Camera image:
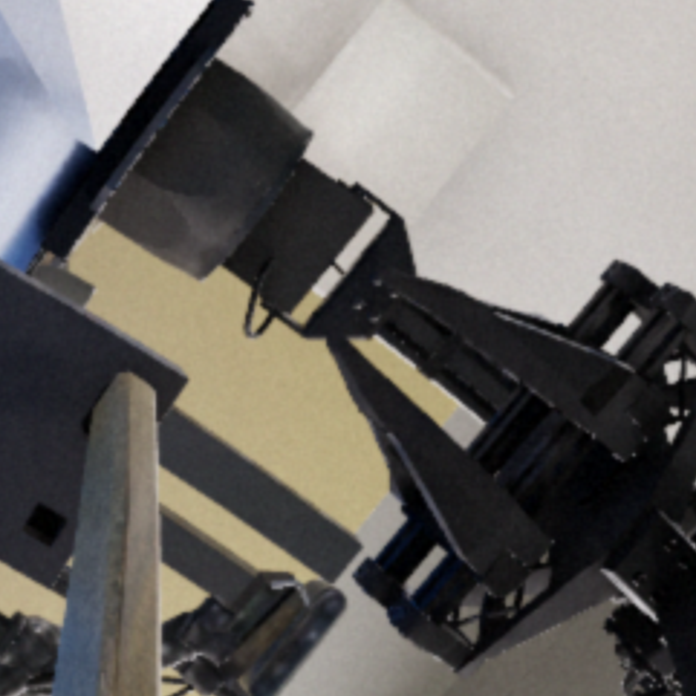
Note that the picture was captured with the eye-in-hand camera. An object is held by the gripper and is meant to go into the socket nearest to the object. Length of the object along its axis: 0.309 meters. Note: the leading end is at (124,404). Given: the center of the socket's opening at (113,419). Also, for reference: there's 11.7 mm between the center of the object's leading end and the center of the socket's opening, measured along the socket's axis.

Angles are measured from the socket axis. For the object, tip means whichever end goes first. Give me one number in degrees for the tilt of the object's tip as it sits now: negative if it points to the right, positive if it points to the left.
-3°
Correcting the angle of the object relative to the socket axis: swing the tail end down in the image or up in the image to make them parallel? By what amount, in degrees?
9° up
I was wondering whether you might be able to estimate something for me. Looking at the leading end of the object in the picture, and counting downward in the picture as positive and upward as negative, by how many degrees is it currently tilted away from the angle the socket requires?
-9°
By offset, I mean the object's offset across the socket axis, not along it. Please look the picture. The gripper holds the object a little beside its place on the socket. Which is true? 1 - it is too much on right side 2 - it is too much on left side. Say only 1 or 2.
1
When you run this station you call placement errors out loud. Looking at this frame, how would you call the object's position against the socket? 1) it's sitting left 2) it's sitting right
2
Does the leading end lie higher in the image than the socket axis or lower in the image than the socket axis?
higher
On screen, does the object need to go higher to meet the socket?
No
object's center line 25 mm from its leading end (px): (122,433)
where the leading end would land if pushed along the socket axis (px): (123,398)
